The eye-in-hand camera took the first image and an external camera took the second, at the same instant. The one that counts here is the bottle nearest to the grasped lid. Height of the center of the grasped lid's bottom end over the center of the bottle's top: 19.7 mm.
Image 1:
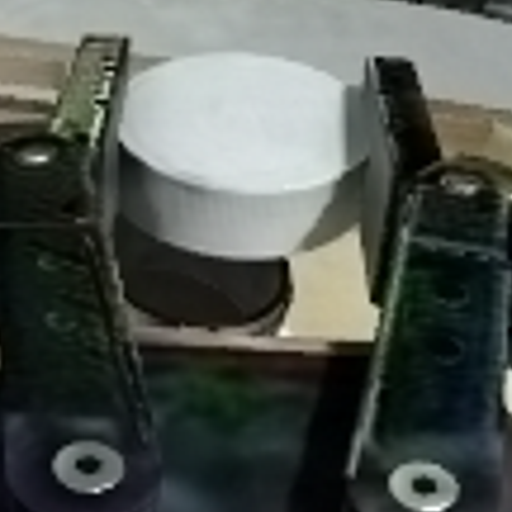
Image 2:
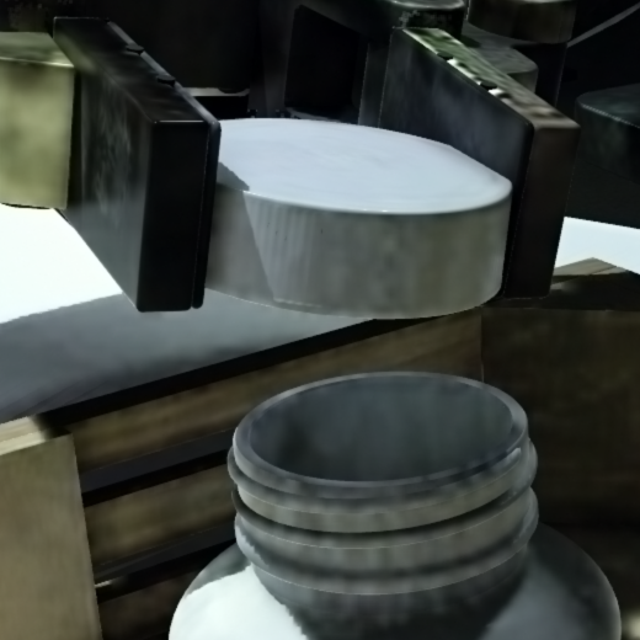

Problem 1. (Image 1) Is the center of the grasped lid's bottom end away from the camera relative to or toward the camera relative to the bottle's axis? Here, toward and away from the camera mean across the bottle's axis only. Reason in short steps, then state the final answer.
Image 1: lower end at [238, 180], bottle at [190, 253]
Image 2: lower end at [328, 261], bottle at [381, 426]
Let g be the gap along the axis, d the offset away from image 1's camera, and s the offset to the right in image 1
s ≈ 3.9 mm
In image 1 it looks 12.8 mm out along the axis: 0.77 g + 0.64 d - 0.01 s = 12.8
In image 2 it looks 19.2 mm out along the axis: 0.92 g - 0.38 d - 0.1 s = 19.2
Solving: g = 19.8 mm, d = -3.7 mm
Final answer: Toward

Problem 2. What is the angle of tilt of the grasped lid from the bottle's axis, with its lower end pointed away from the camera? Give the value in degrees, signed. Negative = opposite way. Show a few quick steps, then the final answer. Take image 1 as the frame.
Lower end at [238, 180]
10 mm back along its center line: [243, 124]
If it were straight, that would be at [255, 127]
The difference has a component of 0.8 px away from the camera
At about 3.67 px/mm, that's 0.8 / 3.67 = 0.2 mm
Its back end leans asin(0.2 / 10) = 1° that way, so its lower end points toward the camera
Final answer: -1
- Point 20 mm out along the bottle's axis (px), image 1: [218, 157]
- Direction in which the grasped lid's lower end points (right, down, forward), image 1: [-0.08, 0.84, 0.54]
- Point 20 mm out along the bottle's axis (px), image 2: [370, 263]
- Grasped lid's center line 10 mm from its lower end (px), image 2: [337, 175]
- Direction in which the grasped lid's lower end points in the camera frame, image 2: [-0.12, 0.90, 0.42]
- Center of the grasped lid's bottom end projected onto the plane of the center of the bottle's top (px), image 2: [341, 420]
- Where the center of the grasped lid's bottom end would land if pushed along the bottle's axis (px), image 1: [209, 274]

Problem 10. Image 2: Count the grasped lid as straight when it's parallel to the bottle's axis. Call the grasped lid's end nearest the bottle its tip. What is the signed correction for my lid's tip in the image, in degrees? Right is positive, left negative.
10°
